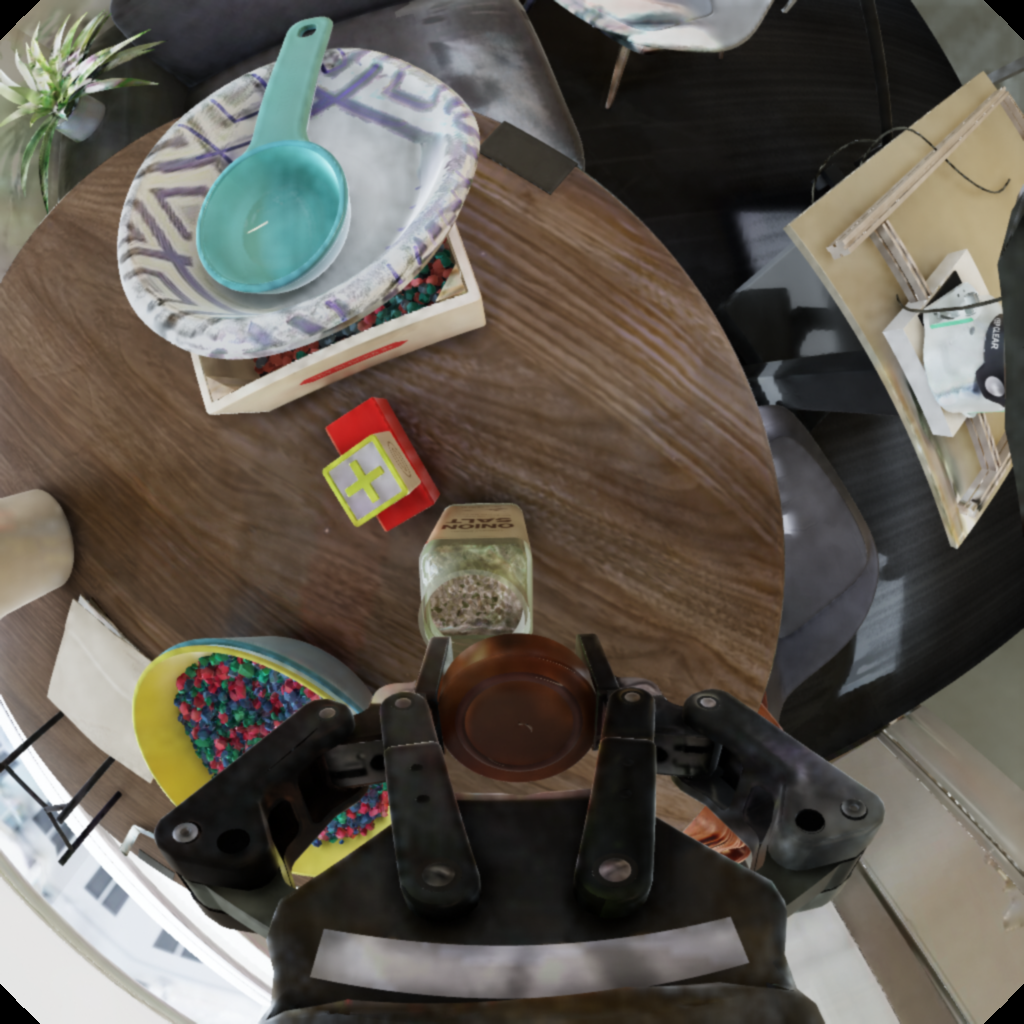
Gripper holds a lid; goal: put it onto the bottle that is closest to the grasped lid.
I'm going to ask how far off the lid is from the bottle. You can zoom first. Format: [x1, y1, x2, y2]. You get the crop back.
[360, 490, 710, 840]
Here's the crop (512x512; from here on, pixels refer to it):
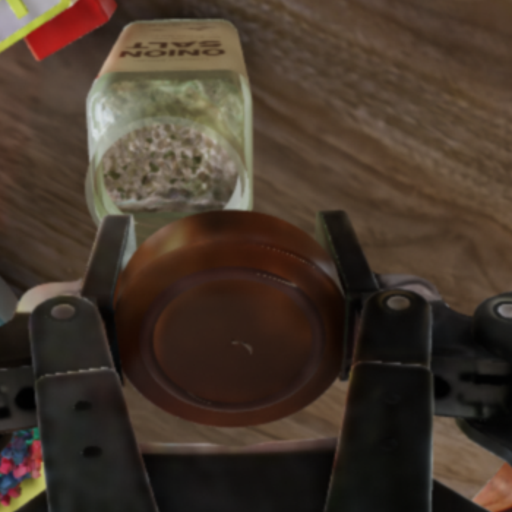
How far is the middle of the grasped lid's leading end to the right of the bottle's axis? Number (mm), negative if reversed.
14.2
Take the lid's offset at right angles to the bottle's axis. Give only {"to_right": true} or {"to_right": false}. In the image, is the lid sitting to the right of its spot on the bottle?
{"to_right": true}
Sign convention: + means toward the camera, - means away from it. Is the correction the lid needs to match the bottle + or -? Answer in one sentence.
The correction is +.
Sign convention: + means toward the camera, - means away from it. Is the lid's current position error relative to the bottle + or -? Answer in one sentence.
The error is -.
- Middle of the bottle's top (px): (166, 193)
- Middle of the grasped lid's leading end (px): (231, 308)
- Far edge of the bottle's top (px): (166, 264)
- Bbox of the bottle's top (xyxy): [85, 116, 249, 264]
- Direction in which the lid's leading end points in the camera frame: [-0.02, -0.20, 0.98]
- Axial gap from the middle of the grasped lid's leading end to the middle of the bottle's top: 31.7 mm
